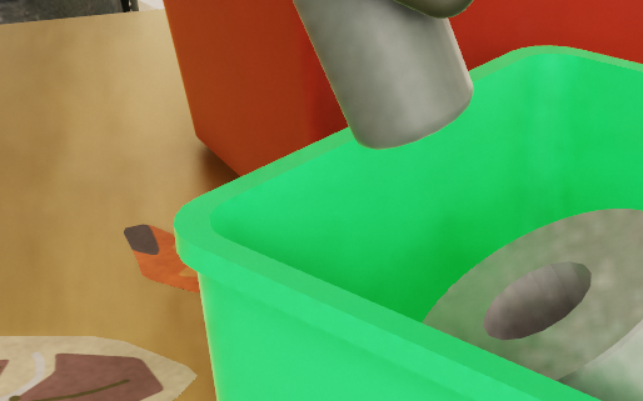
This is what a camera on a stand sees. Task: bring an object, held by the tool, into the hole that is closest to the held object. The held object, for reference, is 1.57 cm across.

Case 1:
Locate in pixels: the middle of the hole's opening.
[536, 299]

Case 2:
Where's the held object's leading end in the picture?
[417, 123]

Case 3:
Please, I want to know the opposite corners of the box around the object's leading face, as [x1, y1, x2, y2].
[358, 93, 477, 155]

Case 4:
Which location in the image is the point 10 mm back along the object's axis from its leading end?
[386, 47]

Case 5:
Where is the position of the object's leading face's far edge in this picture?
[408, 107]

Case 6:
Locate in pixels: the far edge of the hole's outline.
[522, 276]

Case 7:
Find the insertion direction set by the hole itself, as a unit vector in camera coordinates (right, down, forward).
[0.51, 0.73, 0.46]

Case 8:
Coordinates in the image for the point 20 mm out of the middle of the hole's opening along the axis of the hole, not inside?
[469, 185]

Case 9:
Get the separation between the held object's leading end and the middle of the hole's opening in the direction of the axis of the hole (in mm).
32

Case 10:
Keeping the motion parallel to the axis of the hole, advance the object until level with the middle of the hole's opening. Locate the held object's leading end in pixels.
[532, 316]

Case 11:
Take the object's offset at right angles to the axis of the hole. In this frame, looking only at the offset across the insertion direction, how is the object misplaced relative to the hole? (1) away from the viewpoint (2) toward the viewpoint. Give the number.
2
